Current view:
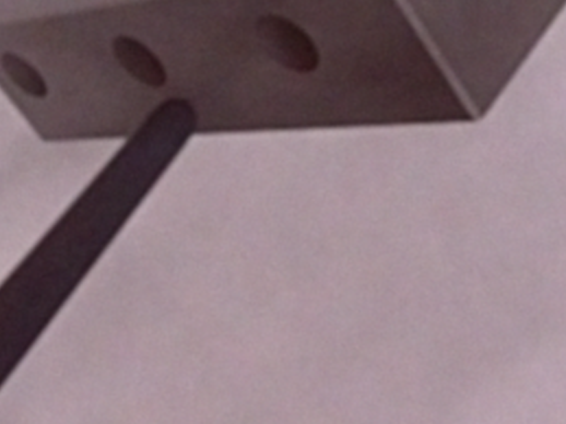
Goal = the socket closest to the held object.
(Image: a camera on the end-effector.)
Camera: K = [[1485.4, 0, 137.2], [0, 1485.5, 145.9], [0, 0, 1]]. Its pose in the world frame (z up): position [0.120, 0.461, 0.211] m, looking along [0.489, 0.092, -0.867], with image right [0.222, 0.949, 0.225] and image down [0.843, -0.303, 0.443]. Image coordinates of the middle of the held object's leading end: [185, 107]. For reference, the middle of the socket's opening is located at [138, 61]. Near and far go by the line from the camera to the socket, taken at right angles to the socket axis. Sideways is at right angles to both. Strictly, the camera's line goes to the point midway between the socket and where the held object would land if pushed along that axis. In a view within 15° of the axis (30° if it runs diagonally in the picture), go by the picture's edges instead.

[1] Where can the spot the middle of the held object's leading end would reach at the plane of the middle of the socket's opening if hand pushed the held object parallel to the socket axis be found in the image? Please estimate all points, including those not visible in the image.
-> [189, 102]
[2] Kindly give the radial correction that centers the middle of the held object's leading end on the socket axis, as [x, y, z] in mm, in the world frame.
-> [-4.2, -3.3, -3.1]
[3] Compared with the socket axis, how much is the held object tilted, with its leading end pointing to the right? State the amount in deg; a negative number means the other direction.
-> -1.0
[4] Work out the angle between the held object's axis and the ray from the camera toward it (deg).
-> 55.2
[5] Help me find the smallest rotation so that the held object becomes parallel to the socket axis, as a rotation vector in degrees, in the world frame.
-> [6, 3, 2]
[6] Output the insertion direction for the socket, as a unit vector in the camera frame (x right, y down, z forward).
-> [0.59, -0.68, 0.43]
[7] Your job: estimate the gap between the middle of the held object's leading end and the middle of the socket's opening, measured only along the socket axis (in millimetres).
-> 1
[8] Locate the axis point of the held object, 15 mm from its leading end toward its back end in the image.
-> [98, 214]
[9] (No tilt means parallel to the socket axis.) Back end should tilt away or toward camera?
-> away
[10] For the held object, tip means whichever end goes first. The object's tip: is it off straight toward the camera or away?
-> Away, by 6.8°.
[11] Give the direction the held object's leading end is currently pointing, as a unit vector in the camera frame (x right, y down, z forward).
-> [0.54, -0.65, 0.54]
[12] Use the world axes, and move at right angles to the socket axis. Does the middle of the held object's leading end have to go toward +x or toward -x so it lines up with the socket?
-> -x
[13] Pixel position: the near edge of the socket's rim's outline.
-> [149, 48]
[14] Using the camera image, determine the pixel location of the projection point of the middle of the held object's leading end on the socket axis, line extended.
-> [135, 65]
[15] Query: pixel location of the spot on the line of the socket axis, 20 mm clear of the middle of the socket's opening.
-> [6, 208]
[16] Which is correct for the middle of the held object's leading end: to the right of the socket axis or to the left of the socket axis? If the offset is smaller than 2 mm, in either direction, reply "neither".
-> right
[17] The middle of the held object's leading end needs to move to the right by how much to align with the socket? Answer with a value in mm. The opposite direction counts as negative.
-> -6
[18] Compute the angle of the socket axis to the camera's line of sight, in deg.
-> 61.9
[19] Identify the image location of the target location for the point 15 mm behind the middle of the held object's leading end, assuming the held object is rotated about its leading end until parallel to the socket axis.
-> [89, 218]
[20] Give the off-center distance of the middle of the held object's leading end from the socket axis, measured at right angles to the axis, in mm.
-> 6
